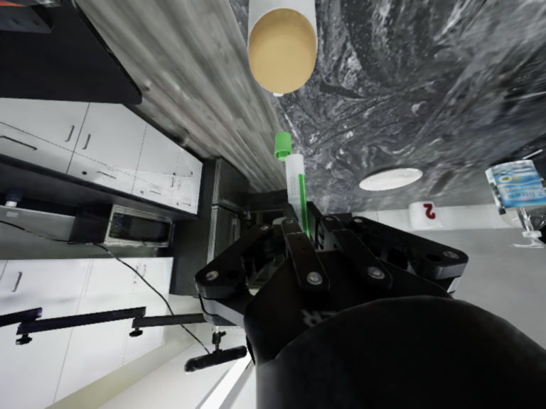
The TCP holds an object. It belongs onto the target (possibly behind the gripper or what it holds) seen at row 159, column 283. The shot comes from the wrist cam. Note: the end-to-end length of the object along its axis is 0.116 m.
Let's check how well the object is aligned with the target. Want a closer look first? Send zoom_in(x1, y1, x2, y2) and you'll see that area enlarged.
zoom_in(250, 120, 350, 220)
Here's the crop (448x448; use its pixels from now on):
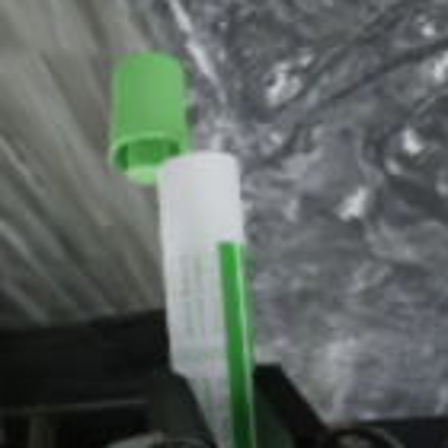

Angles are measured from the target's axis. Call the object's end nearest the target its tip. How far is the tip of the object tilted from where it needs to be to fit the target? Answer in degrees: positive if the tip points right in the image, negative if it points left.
-3°

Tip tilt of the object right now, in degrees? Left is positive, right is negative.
+3°

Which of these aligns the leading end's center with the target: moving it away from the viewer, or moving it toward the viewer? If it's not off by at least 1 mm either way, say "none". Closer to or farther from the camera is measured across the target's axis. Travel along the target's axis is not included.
away

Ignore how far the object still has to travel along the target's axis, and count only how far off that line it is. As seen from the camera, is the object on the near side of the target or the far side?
near

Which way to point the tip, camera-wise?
Away from the camera.

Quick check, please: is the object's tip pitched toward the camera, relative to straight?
Yes

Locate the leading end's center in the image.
(196, 163)

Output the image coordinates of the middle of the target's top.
(149, 175)

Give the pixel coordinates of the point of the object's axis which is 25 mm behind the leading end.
(206, 279)

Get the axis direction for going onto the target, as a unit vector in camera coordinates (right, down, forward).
[0.00, -0.96, 0.27]

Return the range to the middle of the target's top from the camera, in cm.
19.3 cm

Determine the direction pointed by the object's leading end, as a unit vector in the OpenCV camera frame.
[-0.07, -1.00, 0.06]

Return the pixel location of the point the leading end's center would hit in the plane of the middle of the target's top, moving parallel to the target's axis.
(196, 142)
